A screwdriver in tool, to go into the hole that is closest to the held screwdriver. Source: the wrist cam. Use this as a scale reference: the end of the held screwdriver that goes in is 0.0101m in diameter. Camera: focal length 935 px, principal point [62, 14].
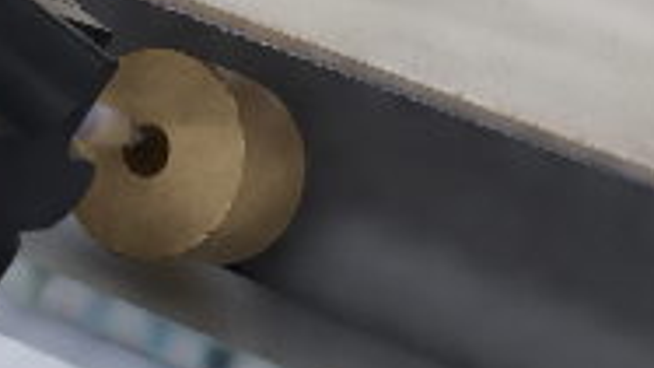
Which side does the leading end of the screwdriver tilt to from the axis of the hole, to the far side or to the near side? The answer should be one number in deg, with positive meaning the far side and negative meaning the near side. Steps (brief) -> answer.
Leading end at [141, 136]
20 mm back along its center line: [99, 125]
If it were straight, that would be at [98, 125]
The difference has a component of 0.3 px to the near side
At about 3.36 px/mm, that's 0.3 / 3.36 = 0.1 mm
Its back end leans asin(0.1 / 20) = 0° that way
So: 0
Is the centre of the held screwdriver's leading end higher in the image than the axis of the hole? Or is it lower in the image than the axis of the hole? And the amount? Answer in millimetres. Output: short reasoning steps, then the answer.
Leading end at [141, 136], hole at [146, 150]
Gap along the axis ≈ 0.4 mm
Pushed straight in, it lands at [142, 136]
Its miss has a component of 12.5 px toward the top of the picture
Scale that way ≈ 3.87 px/mm
Offset = 12.5 / 3.87 = 3.2 mm
So: 3.2 mm higher
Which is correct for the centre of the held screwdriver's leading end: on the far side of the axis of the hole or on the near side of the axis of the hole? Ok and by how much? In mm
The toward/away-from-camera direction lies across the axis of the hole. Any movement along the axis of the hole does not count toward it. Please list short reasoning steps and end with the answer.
Leading end at [141, 136], hole at [146, 150]
Gap along the axis ≈ 0.4 mm
Pushed straight in, it lands at [142, 136]
Its miss has a component of 6.6 px to the far side
Scale that way ≈ 3.27 px/mm
Offset = 6.6 / 3.27 = 2.0 mm
So: 2.0 mm to the far side
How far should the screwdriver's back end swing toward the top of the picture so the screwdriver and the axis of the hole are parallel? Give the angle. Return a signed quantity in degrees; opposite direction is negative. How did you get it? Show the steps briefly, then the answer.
Leading end at [141, 136]
20 mm back along its center line: [99, 125]
If it were straight, that would be at [98, 125]
The difference has a component of 0.3 px toward the top of the picture
At about 4.12 px/mm, that's 0.3 / 4.12 = 0.1 mm
Its back end leans asin(0.1 / 20) = 0° that way
So: 0
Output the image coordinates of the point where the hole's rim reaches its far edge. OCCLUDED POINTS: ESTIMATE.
[123, 145]
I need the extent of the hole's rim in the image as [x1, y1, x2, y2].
[123, 123, 169, 177]
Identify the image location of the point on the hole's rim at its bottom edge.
[139, 177]
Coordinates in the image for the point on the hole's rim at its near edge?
[169, 156]
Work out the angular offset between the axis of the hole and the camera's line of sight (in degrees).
32
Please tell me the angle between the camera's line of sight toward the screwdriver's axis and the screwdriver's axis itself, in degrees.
32
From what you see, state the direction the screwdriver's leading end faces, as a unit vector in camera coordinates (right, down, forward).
[0.58, 0.24, 0.78]
